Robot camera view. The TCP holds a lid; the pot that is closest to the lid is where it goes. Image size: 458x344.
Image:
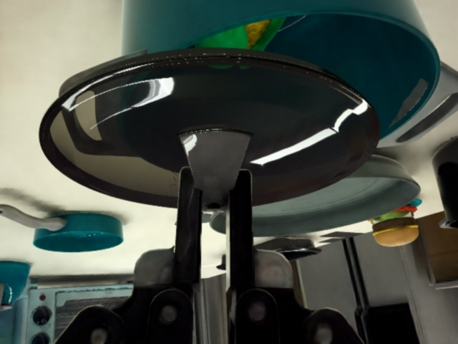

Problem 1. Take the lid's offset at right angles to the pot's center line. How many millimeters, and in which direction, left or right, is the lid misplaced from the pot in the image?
24 mm, left
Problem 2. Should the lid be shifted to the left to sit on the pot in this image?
No
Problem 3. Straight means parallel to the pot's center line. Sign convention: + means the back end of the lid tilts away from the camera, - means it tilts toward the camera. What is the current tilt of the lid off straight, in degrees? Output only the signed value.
-2
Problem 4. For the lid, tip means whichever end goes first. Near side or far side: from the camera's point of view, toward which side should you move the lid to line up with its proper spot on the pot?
Far side
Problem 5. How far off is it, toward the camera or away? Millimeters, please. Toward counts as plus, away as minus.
+3 mm
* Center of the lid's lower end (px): (213, 149)
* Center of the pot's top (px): (275, 124)
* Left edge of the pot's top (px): (126, 147)
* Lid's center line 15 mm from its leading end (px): (213, 188)
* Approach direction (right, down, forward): [-0.12, -0.93, 0.36]
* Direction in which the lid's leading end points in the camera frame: [-0.04, -0.92, 0.39]
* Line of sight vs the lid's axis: 64°
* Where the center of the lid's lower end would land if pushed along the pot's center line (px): (210, 130)
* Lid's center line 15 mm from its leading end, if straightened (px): (217, 188)
